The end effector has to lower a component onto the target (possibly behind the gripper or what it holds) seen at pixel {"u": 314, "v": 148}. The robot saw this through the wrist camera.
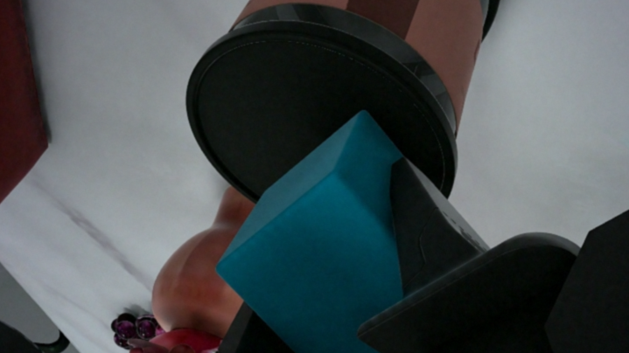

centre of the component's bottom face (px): [358, 205]
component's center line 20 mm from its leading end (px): [348, 242]
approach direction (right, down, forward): [0.29, -0.73, 0.62]
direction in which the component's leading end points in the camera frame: [0.18, -0.42, 0.89]
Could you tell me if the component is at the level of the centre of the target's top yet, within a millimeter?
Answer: no
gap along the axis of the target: 18 mm
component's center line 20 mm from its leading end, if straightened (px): [339, 262]
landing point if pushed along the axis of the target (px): [374, 160]
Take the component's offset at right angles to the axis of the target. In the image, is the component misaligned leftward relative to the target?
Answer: No
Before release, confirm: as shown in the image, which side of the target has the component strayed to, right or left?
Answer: Right
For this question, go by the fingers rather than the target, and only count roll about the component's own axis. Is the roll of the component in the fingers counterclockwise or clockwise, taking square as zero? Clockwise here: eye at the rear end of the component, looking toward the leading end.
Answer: clockwise
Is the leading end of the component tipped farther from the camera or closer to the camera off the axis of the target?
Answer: farther
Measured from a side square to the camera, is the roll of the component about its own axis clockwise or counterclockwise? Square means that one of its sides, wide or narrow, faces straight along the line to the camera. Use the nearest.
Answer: clockwise
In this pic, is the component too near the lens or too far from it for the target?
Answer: Too near
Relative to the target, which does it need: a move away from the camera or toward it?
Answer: away
